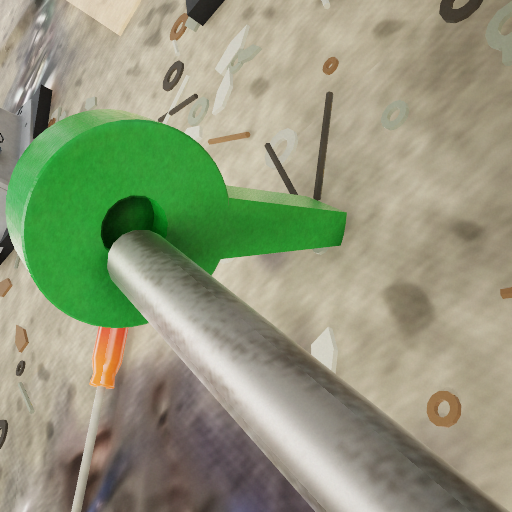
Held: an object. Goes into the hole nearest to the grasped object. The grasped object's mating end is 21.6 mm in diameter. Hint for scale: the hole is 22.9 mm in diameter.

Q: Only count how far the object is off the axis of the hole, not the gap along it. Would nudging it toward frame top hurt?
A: No
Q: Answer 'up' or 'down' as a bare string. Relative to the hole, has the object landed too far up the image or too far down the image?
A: down
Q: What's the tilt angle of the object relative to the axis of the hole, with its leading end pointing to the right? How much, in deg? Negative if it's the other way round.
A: 0
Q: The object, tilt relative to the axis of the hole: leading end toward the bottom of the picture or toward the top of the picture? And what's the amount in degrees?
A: Up, 1°
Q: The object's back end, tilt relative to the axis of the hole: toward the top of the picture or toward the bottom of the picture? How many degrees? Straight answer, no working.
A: Down, 1°
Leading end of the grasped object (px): x=136, y=258
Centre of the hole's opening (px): x=135, y=229
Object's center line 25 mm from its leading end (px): x=164, y=285
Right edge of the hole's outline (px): x=167, y=223
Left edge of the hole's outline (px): x=100, y=234
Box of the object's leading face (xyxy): [106, 228, 165, 286]
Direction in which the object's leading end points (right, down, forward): [-0.50, -0.32, 0.80]
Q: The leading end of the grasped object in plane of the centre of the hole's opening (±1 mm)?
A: Yes
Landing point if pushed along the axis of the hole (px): x=135, y=257
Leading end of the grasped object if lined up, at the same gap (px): x=135, y=229
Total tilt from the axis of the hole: 1°
